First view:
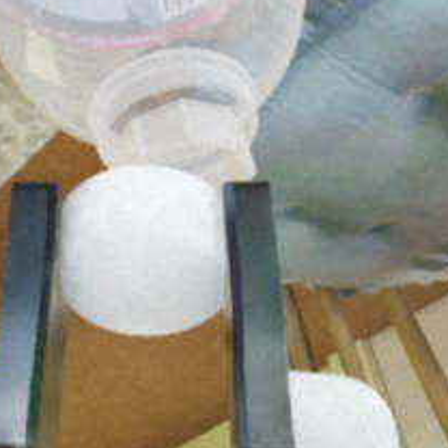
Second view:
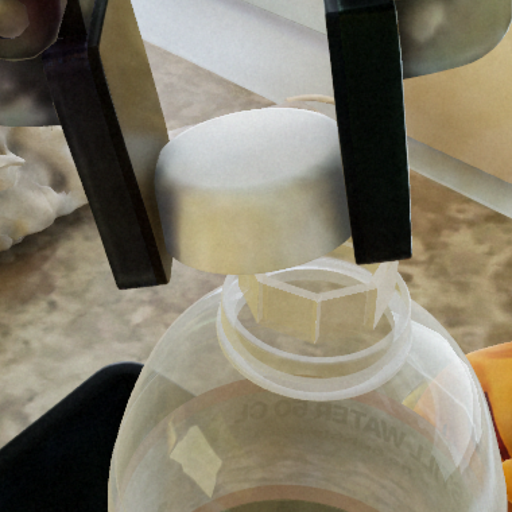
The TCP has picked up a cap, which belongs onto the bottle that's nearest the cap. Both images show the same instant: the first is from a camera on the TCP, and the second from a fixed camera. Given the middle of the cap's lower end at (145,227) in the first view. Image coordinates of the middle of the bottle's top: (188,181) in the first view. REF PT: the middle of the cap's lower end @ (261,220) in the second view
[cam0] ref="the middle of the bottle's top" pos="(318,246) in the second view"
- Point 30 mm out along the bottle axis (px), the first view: (230,367)
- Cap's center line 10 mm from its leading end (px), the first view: (144,281)
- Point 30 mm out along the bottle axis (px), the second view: (330,52)
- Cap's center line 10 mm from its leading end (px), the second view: (249,152)
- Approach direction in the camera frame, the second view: [0.04, 0.79, 0.61]
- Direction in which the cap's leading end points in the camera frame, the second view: [0.19, 0.87, 0.45]
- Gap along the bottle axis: 5.9 mm
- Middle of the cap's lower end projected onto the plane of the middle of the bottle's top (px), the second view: (260,254)
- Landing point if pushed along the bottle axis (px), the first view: (139,195)
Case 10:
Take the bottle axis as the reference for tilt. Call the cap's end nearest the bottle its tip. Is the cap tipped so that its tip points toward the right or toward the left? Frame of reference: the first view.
Its tip points toward the right.
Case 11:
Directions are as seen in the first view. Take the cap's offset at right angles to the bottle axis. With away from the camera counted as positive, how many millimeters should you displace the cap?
-1.1 mm
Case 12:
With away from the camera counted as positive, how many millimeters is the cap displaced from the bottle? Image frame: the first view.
1.1 mm
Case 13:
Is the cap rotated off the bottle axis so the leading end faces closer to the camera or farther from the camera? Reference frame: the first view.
Farther
